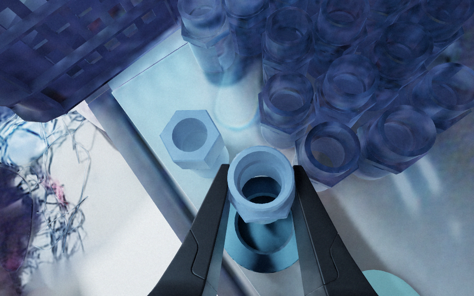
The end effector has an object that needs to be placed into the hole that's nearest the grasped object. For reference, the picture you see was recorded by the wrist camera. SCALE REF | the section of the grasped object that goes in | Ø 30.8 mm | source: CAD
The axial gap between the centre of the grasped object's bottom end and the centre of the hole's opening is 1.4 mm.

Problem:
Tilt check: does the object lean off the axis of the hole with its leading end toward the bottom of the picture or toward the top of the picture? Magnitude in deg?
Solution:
2° down

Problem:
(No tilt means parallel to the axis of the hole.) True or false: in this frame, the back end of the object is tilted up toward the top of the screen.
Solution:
True

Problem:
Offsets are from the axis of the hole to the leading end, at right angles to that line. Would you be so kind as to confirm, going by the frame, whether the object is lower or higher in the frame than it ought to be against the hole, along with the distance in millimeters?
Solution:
Higher, 14.5 mm
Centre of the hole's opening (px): (264,222)
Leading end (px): (262,196)
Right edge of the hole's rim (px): (294,222)
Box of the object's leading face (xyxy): [235, 170, 289, 224]
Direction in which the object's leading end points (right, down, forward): [0.10, 0.30, 0.95]
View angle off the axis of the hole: 1°
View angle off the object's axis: 8°
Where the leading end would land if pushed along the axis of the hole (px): (262,196)
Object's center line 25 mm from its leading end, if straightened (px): (260,191)
